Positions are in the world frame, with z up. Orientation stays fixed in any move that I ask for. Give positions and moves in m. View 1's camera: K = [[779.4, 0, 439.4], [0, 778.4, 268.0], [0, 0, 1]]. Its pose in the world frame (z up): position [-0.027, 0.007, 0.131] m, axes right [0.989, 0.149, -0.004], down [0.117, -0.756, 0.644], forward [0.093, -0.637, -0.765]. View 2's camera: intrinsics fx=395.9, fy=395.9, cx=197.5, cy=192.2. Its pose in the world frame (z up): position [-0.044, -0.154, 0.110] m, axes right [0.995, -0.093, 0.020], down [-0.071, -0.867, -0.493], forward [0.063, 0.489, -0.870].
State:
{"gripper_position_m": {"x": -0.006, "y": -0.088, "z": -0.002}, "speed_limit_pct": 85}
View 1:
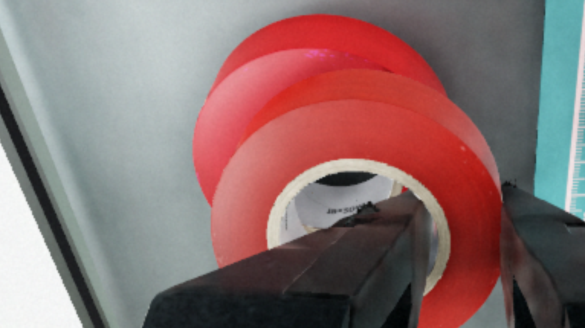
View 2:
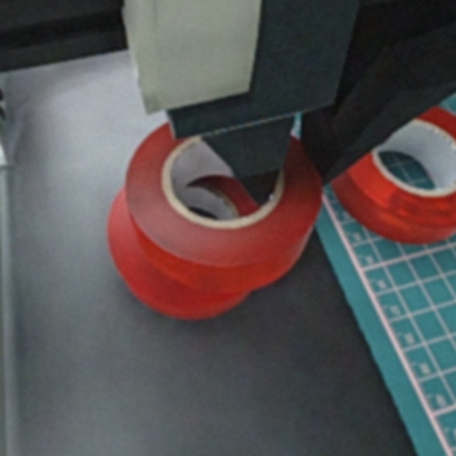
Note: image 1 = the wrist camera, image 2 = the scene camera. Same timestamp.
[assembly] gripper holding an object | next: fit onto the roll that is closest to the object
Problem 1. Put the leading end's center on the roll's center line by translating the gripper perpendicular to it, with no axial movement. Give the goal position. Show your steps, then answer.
Now at {"x": -0.006, "y": -0.088, "z": -0.002}
Move by {"x": -0.010, "y": 0.000, "z": 0.000}
x: -0.006 - 0.010 = -0.016
y: -0.088 + 0.000 = -0.088
z: -0.002 + 0.000 = -0.002
Answer: {"x": -0.016, "y": -0.088, "z": -0.002}
